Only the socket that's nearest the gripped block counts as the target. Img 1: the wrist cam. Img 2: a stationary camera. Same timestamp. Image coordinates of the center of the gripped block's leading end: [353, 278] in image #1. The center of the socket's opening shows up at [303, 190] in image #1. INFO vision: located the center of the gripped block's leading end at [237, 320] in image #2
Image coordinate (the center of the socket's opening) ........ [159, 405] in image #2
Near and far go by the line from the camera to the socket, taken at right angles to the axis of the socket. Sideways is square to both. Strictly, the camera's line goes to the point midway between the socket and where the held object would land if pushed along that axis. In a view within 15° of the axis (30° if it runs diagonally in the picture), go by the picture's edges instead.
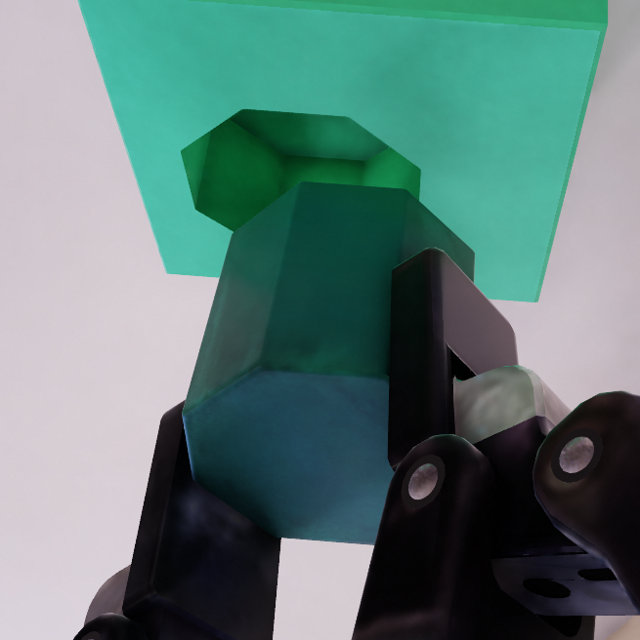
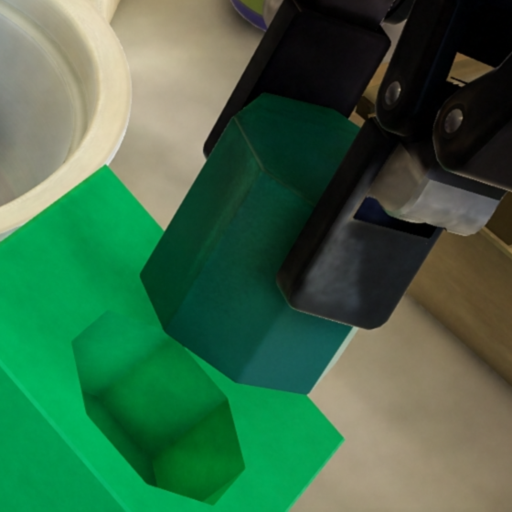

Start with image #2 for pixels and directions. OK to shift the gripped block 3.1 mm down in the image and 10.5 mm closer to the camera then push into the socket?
No. Swing the gripped block's back end 16 degrees down in the image, pivoting on its leading end. Then make that move, and push it straight in.

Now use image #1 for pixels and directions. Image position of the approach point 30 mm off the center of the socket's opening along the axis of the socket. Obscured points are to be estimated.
[280, 339]

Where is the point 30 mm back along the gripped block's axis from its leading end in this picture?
[332, 416]

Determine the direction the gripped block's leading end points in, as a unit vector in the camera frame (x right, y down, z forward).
[0.07, -0.72, 0.69]

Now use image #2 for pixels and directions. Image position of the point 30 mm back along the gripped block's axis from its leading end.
[312, 200]

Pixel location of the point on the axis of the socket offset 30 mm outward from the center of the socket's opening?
[265, 319]

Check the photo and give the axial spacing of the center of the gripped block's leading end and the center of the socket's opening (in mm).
18.9 mm

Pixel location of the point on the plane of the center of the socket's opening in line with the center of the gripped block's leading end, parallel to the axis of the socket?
[172, 374]

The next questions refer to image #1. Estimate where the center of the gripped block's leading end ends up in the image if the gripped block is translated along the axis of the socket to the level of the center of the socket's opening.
[364, 185]

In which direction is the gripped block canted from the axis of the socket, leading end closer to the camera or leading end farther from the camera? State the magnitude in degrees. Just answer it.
Farther, 16 degrees

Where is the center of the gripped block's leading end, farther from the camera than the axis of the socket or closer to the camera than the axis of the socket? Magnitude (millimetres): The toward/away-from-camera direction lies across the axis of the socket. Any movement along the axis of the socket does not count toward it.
Closer, 3.8 mm

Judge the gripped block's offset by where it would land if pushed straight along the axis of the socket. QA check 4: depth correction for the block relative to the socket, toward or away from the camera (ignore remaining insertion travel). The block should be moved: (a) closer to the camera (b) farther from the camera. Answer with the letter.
b
